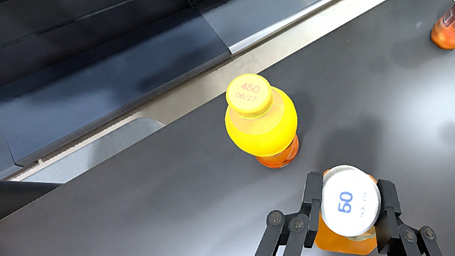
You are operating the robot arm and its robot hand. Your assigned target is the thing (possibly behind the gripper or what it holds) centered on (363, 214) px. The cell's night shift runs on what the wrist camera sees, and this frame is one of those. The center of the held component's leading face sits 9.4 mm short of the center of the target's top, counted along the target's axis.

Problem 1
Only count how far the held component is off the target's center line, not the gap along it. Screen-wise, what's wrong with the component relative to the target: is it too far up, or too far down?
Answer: It's too far up on the screen.

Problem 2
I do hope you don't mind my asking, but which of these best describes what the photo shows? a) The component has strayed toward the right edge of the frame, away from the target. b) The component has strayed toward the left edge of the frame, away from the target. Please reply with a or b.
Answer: b

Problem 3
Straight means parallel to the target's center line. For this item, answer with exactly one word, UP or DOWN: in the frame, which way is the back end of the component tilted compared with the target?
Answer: DOWN

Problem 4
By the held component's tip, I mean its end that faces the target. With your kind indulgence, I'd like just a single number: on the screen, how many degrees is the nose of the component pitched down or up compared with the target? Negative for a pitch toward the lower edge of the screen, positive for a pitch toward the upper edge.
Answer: +13°

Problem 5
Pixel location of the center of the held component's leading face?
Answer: (344, 193)

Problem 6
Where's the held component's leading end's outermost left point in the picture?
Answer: (317, 193)

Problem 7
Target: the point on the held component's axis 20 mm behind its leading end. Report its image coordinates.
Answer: (351, 202)

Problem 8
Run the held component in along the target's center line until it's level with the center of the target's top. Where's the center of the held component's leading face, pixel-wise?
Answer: (341, 193)

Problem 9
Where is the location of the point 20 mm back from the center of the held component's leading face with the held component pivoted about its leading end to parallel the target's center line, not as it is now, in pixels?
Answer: (351, 193)
